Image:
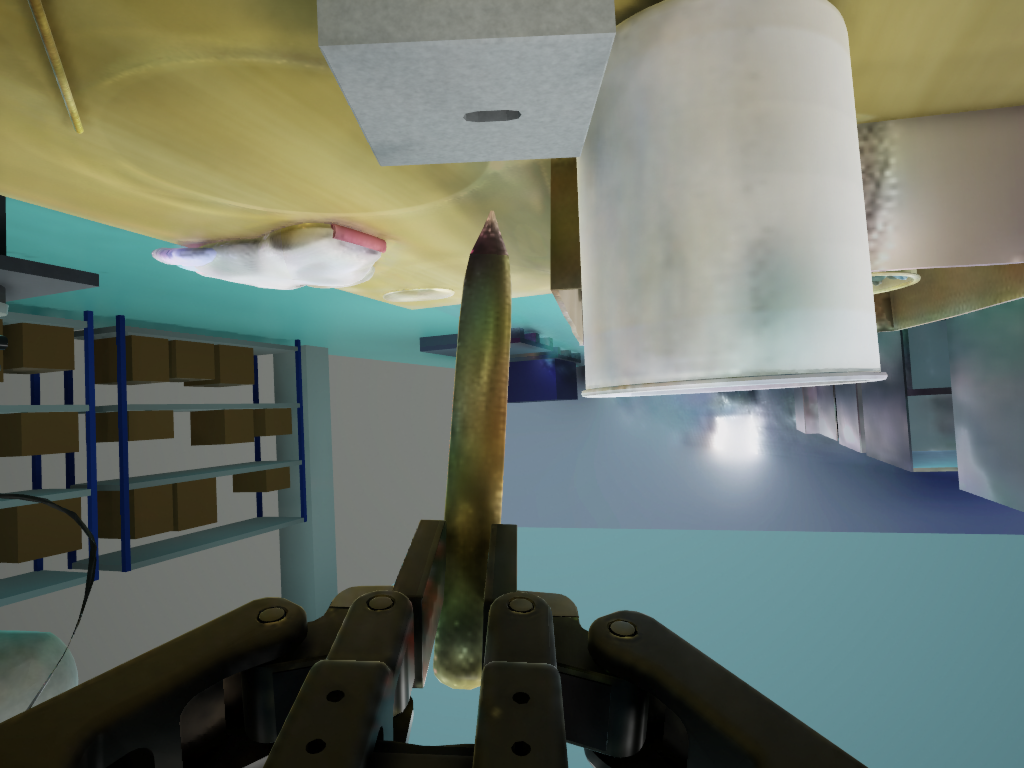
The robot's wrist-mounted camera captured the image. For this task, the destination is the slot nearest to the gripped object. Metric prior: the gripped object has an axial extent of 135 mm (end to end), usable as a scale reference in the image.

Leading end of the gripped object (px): [492, 210]
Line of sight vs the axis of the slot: 64°
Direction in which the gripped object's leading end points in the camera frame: [0.05, -0.96, 0.26]
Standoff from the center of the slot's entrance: 30 mm
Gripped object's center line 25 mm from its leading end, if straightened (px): [496, 291]
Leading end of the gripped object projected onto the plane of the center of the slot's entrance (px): [487, 116]
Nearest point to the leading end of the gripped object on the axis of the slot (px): [497, 210]
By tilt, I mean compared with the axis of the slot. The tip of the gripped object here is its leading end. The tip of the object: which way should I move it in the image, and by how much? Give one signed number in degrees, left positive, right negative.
6°
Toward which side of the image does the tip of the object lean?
Right
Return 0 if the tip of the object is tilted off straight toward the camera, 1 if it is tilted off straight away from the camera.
1
